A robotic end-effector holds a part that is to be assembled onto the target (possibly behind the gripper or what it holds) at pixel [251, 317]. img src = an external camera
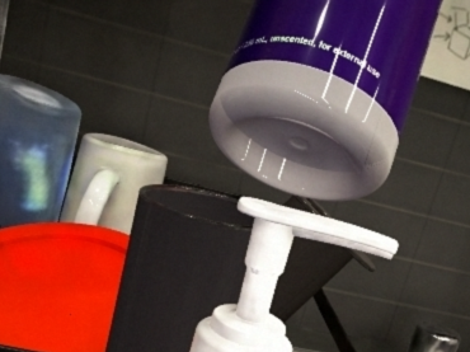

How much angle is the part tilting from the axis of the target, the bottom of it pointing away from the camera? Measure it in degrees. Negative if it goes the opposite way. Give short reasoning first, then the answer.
If it were straight, the part would be seen about 83° from end-on
It's seen about 116° from end-on
Its back end leans 116 - 83 = 33° away from the camera, so its bottom points towards the camera
So: -33
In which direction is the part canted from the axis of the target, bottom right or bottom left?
left
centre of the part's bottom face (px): (292, 161)
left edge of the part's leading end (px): (208, 131)
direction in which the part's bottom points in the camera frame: [-0.31, 0.91, -0.26]
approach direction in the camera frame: [-0.26, 0.91, 0.31]
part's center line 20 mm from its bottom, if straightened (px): (315, 79)
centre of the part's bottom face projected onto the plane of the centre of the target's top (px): (250, 316)
